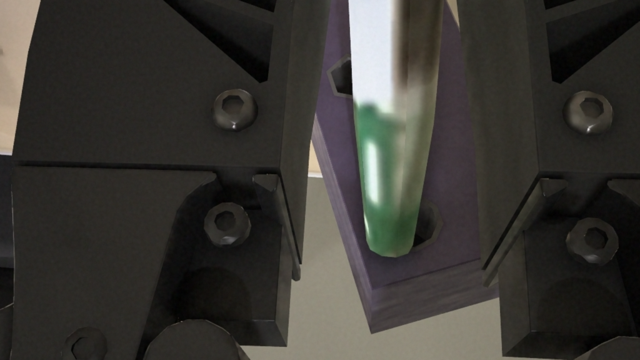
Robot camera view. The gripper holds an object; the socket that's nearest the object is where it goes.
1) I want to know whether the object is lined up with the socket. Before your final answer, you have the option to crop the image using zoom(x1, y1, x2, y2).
zoom(200, 50, 510, 360)
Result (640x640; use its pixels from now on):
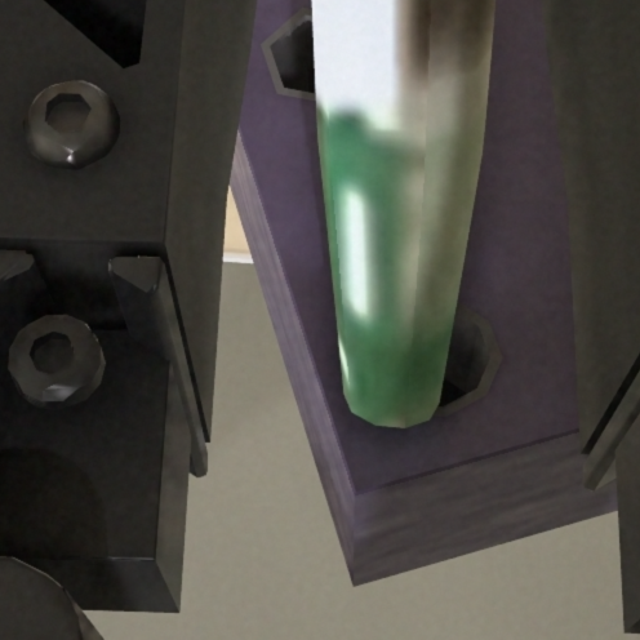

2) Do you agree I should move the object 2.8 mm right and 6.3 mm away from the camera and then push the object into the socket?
No. Swing the object's rear end 3 deg right and 24 deg towards the camera, pivoting on its leading end. Then make that move, and guide it straight in.

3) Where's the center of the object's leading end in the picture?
[391, 402]

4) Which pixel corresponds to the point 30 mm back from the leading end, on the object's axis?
[397, 152]

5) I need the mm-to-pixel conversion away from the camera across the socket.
9.3

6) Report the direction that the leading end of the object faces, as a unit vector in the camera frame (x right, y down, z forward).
[0.05, 0.76, 0.65]

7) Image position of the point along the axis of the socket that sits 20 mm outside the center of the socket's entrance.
[436, 269]

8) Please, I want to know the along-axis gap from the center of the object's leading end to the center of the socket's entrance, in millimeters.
2.5 mm

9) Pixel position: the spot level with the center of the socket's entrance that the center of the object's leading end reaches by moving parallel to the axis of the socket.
[391, 411]

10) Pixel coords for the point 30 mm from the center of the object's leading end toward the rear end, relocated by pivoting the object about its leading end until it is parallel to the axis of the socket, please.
[401, 270]

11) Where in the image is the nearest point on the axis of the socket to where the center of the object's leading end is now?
[427, 346]
